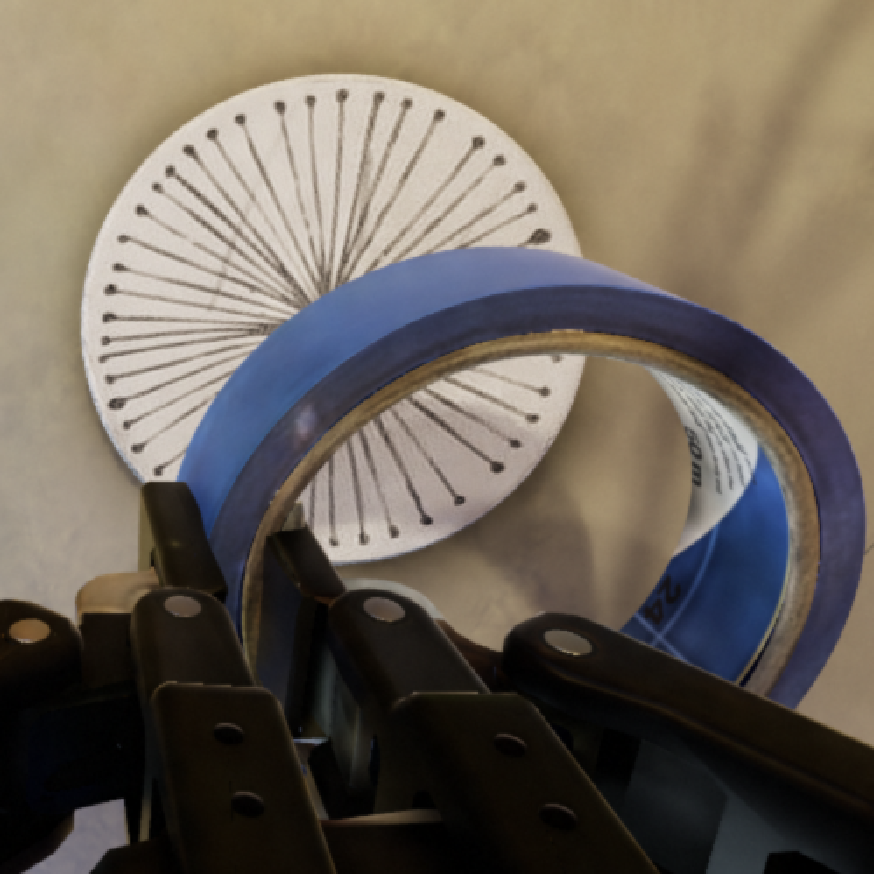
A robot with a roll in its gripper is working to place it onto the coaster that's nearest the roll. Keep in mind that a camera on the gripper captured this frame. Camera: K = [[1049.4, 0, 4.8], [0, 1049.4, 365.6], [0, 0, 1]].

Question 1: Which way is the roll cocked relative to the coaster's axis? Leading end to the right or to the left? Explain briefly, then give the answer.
Leading end at [455, 518]
20 mm back along its center line: [509, 580]
If it were straight, that would be at [490, 556]
The difference has a component of 22.2 px to the right
At about 7.19 px/mm, that's 22.2 / 7.19 = 3.1 mm
Its rear end leans asin(3.1 / 20) = 9° that way, so its leading end points to the left
=> left
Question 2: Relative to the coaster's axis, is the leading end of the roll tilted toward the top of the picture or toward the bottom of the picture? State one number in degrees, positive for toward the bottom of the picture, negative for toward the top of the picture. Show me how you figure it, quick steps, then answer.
Leading end at [455, 518]
20 mm back along its center line: [509, 580]
If it were straight, that would be at [490, 556]
The difference has a component of 24.7 px toward the bottom of the picture
At about 6.52 px/mm, that's 24.7 / 6.52 = 3.8 mm
Its rear end leans asin(3.8 / 20) = 11° that way, so its leading end points toward the top of the picture
=> -11
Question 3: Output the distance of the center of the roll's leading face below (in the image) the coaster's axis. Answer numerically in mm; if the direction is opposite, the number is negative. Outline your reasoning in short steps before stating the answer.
Leading end at [455, 518], coaster at [325, 327]
Gap along the axis ≈ 48.8 mm
Pushed straight on, it lands at [396, 453]
Its miss has a component of 123.8 px toward the bottom of the picture
Scale that way ≈ 4.68 px/mm
Offset = 123.8 / 4.68 = 26.5 mm
=> 26.5
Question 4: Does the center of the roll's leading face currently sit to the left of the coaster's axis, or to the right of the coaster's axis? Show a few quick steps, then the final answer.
Leading end at [455, 518], coaster at [325, 327]
Gap along the axis ≈ 48.8 mm
Pushed straight on, it lands at [396, 453]
Its miss has a component of 76.3 px to the right
Scale that way ≈ 4.93 px/mm
Offset = 76.3 / 4.93 = 15.5 mm
=> right
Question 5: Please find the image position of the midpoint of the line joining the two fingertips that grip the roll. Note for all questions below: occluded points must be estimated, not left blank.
[208, 538]
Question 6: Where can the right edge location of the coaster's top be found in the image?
[593, 332]
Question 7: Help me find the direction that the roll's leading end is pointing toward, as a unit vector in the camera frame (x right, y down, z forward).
[0.01, -0.33, 0.95]
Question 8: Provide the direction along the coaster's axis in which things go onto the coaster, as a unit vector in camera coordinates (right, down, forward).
[0.16, -0.14, 0.98]
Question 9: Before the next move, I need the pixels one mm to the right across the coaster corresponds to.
4.9
